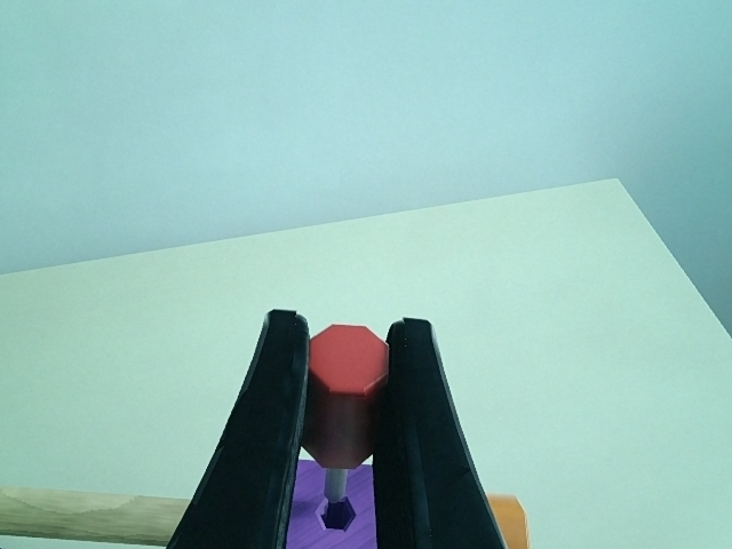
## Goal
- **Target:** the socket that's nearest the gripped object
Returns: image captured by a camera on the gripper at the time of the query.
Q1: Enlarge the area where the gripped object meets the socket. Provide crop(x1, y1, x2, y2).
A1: crop(260, 380, 420, 540)
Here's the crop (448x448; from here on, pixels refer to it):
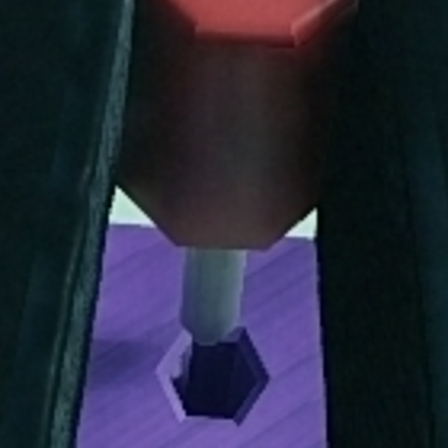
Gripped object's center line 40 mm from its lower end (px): (239, 14)
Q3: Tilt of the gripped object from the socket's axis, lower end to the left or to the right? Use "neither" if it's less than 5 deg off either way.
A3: neither
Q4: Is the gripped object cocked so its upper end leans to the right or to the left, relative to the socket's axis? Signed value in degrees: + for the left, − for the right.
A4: +1
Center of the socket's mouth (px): (212, 373)
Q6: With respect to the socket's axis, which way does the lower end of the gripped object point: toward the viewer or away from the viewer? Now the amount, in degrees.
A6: Toward, 4 deg
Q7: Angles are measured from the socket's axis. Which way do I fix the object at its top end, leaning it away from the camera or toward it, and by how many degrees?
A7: Toward the camera, 4°
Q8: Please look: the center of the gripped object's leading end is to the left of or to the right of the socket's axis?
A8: Left
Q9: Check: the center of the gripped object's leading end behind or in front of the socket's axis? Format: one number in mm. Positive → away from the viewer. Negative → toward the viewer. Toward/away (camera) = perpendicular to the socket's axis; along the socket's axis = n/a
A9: +1.7
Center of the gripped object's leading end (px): (207, 332)
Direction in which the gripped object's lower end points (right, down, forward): [-0.08, 0.67, 0.73]
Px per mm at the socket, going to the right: 14.0
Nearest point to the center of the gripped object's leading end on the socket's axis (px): (215, 357)
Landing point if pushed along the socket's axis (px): (204, 348)
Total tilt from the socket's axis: 4 deg
